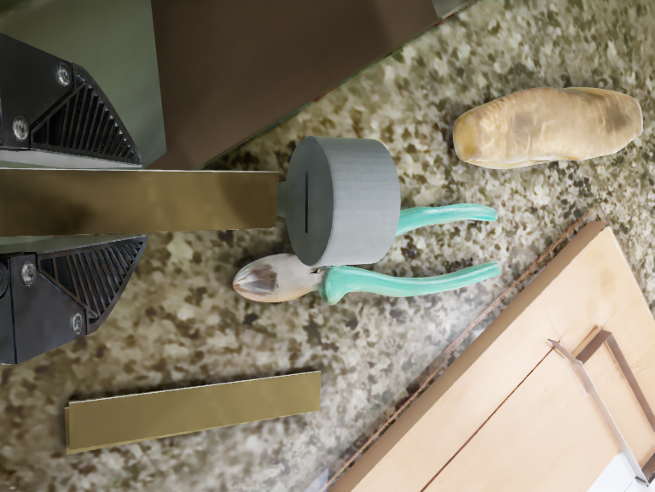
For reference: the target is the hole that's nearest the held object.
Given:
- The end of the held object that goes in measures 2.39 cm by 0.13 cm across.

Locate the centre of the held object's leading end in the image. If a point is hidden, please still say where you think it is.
(276, 199)
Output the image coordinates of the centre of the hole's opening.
(306, 202)
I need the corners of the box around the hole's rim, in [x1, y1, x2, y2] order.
[305, 171, 308, 233]
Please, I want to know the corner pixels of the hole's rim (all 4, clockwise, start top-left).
(305, 171), (308, 171), (307, 233), (305, 232)
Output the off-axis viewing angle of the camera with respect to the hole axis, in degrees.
68 degrees
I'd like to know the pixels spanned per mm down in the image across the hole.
2.5
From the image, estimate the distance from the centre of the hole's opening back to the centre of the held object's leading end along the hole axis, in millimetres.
9.5 mm
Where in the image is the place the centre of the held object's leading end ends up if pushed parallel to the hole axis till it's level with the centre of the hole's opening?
(298, 199)
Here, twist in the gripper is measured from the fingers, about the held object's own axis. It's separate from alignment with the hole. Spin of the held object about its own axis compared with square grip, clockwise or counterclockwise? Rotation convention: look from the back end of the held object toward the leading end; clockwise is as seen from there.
Clockwise
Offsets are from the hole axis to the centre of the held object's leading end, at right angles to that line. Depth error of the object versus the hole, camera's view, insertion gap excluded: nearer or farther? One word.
farther
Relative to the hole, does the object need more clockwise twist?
No.
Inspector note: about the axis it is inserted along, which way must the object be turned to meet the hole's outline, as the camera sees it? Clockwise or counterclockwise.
counterclockwise
